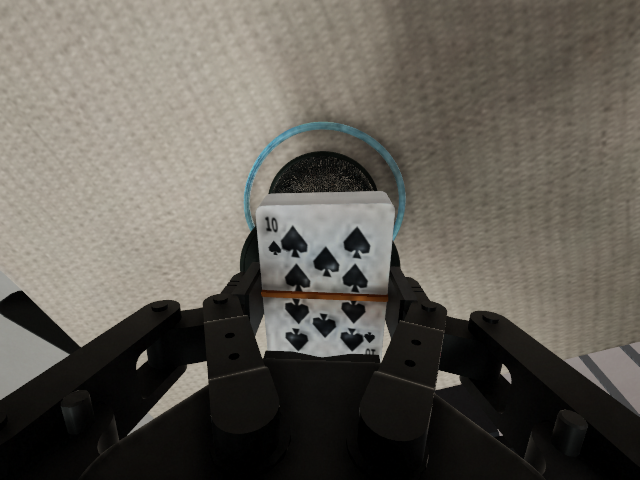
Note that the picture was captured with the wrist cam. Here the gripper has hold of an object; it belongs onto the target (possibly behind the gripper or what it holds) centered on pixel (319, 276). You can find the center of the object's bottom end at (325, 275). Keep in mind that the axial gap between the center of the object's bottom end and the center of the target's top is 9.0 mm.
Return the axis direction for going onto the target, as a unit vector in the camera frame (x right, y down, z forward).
[0.04, -0.48, 0.88]
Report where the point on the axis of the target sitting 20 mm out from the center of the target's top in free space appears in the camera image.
(317, 301)
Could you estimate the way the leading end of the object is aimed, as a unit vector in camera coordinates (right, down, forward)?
[0.04, -0.40, 0.91]
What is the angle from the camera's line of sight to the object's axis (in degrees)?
30
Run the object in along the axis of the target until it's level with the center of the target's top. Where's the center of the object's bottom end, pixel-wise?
(326, 265)
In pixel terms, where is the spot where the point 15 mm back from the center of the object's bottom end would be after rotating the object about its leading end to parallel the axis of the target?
(324, 294)
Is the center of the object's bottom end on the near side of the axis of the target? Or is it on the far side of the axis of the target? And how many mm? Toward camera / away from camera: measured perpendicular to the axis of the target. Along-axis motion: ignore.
7.7 mm to the near side
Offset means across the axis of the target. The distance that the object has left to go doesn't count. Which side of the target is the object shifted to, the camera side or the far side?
The camera side, 7.7 mm.
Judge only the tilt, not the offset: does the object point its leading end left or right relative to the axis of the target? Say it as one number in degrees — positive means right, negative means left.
0
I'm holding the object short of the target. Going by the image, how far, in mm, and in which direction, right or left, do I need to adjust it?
3.2 mm, left
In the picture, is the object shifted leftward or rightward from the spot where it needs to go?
It's shifted rightward.
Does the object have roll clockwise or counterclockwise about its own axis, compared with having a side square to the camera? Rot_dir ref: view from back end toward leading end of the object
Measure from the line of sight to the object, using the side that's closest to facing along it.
Counterclockwise
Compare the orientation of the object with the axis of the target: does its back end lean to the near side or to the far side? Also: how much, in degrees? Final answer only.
5° to the near side
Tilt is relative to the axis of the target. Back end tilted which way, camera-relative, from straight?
Toward the camera.
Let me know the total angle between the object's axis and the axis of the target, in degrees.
5
